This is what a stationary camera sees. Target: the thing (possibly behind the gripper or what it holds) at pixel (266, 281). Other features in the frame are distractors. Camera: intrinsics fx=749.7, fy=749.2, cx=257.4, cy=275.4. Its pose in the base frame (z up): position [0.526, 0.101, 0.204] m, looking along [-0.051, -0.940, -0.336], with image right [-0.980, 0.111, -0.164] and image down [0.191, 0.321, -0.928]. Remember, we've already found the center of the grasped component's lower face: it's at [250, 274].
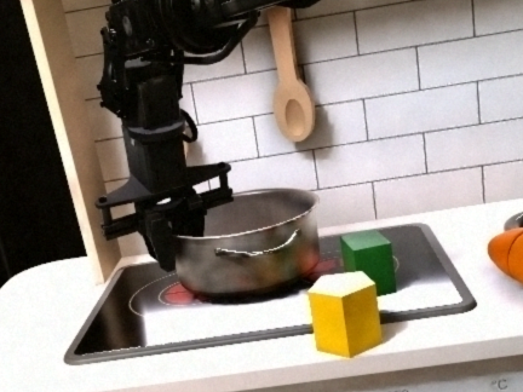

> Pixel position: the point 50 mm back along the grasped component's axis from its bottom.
[239, 213]
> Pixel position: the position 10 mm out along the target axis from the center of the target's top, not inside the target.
[264, 269]
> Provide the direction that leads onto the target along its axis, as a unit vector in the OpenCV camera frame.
[0.16, 0.93, 0.34]
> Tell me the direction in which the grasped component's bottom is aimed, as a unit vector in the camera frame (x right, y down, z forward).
[0.17, 0.92, 0.34]
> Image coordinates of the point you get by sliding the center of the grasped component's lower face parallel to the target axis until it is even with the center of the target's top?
[252, 280]
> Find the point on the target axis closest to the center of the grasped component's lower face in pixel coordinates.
[265, 275]
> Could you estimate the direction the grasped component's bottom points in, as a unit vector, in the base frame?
[0.00, -0.01, -1.00]
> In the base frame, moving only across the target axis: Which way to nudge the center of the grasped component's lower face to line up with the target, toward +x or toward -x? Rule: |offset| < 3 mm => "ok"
-x
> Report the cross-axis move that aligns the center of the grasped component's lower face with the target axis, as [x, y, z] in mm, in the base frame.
[-10.5, 9.5, 0.0]
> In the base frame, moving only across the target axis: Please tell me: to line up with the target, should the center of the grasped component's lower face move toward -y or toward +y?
+y
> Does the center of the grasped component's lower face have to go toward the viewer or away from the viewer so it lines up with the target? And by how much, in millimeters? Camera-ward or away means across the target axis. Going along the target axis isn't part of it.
Unclear from this view: probably between 11 mm toward and 1 mm away. I'd look again from closer, or from another side.
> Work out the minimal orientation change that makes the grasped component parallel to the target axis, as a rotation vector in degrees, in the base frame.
[0, 0, 0]
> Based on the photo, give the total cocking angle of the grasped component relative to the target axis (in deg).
0°
